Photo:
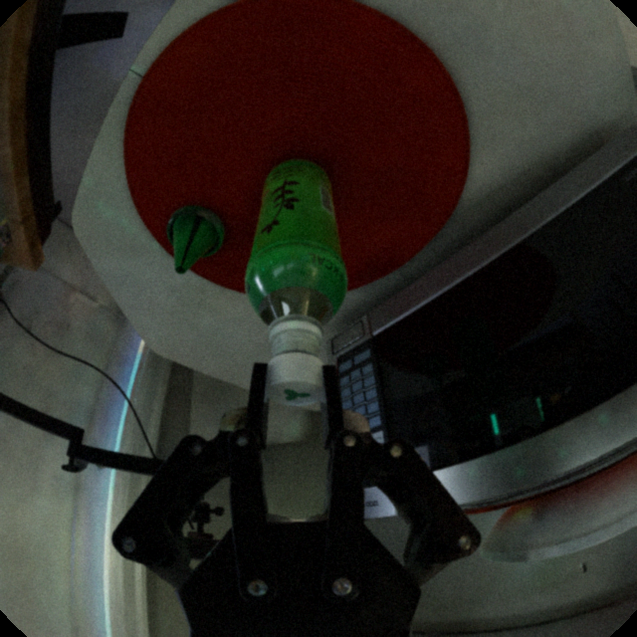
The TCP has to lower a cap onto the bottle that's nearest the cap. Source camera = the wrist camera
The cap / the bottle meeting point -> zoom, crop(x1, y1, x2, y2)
crop(240, 320, 340, 420)
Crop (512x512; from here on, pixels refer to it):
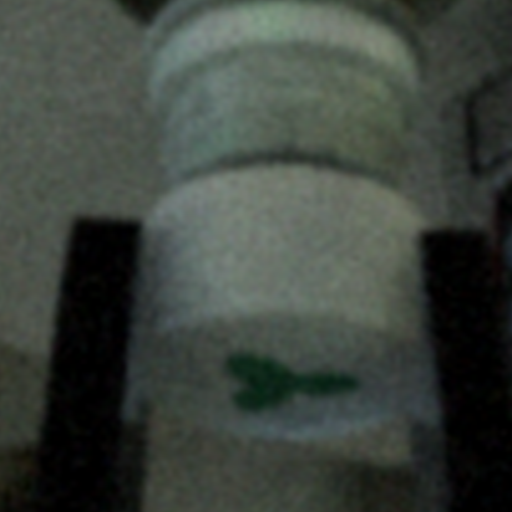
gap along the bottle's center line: 5.6 mm
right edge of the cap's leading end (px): (431, 240)
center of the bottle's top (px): (286, 208)
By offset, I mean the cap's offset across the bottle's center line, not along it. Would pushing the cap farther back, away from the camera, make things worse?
No
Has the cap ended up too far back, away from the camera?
No
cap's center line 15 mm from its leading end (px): (283, 372)
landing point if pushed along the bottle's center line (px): (284, 194)
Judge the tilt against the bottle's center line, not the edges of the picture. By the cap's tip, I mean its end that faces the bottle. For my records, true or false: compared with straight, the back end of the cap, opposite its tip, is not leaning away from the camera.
True
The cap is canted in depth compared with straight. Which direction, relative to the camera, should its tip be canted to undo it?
Toward the camera
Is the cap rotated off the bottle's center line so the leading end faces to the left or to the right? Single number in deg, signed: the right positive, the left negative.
1
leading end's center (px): (284, 240)
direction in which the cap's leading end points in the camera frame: [-0.04, -0.77, 0.64]
